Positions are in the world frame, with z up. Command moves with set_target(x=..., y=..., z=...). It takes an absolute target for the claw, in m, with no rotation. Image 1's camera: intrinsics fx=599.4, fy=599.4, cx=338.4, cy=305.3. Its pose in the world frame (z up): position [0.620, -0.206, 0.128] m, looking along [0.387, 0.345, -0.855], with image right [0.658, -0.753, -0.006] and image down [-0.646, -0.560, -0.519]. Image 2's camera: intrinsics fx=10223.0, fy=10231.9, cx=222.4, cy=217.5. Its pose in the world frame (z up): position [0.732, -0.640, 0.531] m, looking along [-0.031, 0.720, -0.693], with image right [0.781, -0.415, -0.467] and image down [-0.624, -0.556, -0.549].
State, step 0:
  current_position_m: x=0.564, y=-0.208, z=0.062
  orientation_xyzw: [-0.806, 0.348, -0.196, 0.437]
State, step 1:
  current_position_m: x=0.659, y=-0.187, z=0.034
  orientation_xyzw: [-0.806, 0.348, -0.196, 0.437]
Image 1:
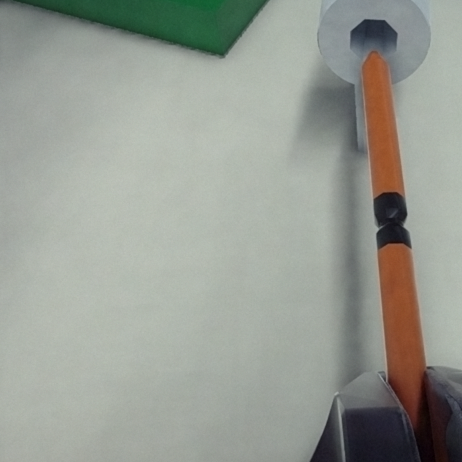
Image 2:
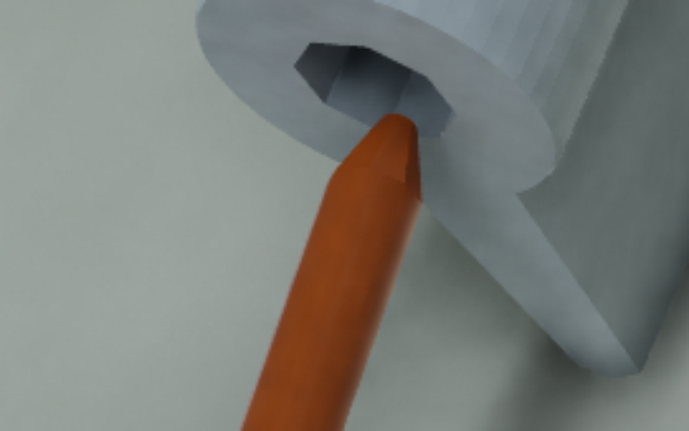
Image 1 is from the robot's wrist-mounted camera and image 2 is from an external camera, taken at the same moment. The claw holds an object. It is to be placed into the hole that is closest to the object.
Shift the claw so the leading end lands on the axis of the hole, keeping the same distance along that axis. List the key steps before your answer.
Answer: Now at x=0.659, y=-0.187, z=0.034
Move by x=0.000, y=0.000, z=0.004
x: 0.659 + 0.000 = 0.659
y: -0.187 + 0.000 = -0.187
z: 0.034 + 0.004 = 0.038
Answer: set_target(x=0.659, y=-0.187, z=0.038)
